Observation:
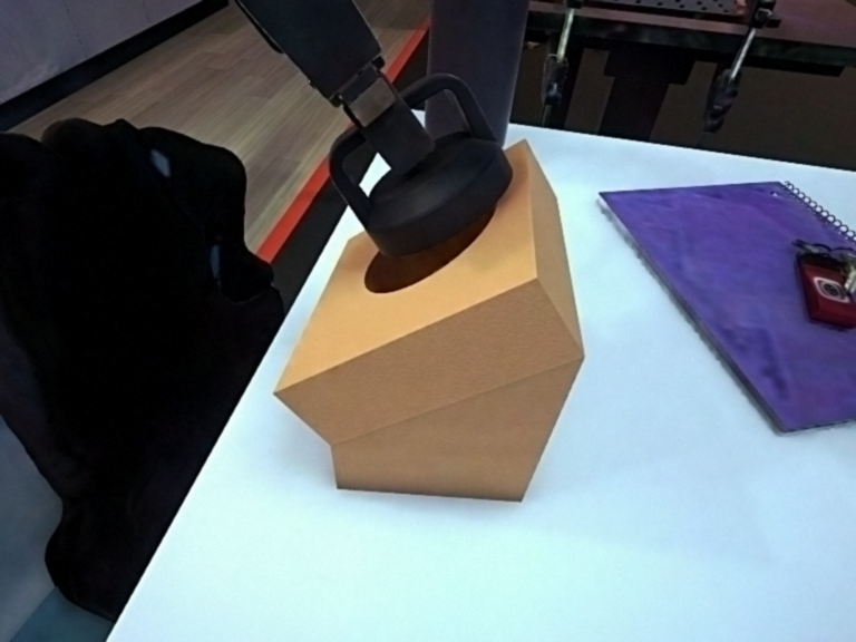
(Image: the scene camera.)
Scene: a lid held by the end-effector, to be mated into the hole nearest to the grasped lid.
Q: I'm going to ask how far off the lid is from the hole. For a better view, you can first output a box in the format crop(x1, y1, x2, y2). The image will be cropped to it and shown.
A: crop(320, 60, 600, 340)
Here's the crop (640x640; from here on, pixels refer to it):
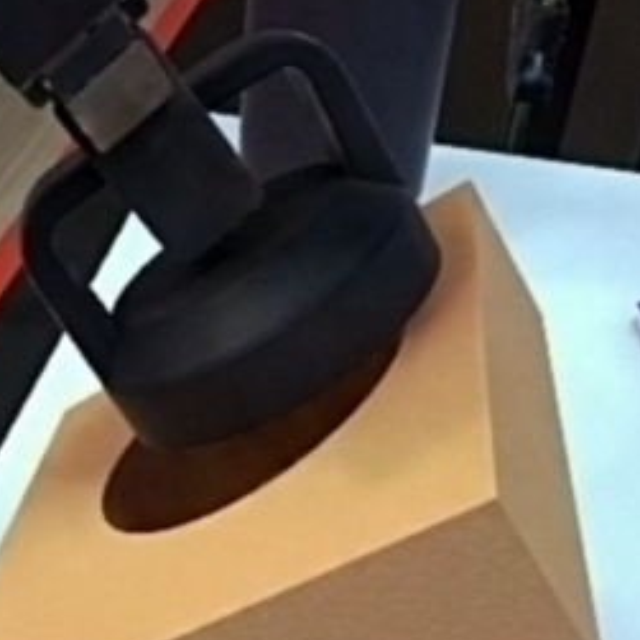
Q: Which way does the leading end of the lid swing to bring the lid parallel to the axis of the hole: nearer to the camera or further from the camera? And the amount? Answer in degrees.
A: 1 degree nearer
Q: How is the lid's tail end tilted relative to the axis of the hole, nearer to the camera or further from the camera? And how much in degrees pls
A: 1 degree nearer
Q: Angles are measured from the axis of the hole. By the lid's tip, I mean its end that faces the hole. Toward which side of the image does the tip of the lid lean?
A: Left
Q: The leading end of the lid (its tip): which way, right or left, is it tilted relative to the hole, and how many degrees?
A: Left, 2°
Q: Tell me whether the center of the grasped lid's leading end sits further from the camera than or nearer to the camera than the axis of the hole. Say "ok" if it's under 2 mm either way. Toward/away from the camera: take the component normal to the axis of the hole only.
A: further
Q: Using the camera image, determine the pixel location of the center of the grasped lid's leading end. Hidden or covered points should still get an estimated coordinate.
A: [281, 338]
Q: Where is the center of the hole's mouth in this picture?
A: [246, 407]
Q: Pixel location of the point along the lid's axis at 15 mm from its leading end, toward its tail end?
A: [246, 279]
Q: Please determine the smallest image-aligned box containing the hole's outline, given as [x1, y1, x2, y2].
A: [101, 294, 406, 533]
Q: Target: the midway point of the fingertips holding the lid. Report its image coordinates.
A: [215, 215]
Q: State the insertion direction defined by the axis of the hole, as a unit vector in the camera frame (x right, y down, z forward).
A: [0.55, 0.69, 0.47]
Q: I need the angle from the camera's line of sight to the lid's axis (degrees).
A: 70
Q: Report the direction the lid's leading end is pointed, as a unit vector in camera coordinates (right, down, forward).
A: [0.51, 0.70, 0.49]
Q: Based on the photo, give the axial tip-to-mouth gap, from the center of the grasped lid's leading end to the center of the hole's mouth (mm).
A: 4
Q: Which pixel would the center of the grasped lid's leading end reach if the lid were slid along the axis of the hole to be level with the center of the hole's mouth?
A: [292, 354]
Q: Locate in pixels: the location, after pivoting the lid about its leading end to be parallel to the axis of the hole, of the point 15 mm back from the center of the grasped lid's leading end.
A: [243, 280]
